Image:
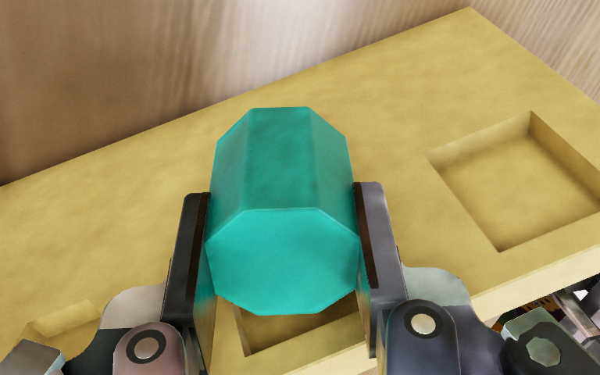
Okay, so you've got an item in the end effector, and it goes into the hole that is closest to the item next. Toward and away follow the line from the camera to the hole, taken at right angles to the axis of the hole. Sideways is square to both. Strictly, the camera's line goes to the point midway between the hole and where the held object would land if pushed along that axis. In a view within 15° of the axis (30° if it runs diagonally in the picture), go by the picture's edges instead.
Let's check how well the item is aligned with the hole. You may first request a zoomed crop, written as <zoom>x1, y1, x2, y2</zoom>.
<zoom>90, 25, 440, 375</zoom>
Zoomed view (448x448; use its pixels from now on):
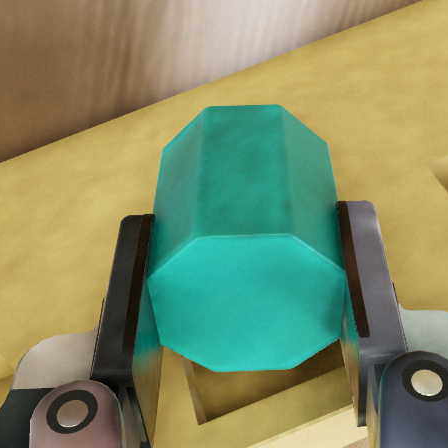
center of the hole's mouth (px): (257, 307)
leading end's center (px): (251, 294)
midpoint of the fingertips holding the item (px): (247, 246)
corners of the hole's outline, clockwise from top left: (160, 270), (305, 212), (376, 352), (198, 425)
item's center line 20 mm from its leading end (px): (248, 229)
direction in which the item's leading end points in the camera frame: [0.01, 0.76, 0.65]
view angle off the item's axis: 42 deg
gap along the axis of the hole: 5 mm
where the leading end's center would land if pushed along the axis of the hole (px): (256, 306)
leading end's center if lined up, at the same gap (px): (252, 295)
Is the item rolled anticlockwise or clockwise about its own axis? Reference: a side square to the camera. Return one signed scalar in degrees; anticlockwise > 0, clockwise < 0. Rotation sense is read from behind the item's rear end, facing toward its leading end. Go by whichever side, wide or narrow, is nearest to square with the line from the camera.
-1
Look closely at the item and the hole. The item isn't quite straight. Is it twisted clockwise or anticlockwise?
clockwise
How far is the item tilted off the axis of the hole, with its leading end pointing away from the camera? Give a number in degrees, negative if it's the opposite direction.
-3
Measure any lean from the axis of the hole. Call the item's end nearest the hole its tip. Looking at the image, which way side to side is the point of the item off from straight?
Left
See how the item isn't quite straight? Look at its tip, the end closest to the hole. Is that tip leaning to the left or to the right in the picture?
Left
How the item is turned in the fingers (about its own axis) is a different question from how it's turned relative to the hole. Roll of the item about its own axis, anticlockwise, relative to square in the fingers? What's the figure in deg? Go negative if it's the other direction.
-1
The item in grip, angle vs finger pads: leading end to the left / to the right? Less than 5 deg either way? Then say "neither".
neither
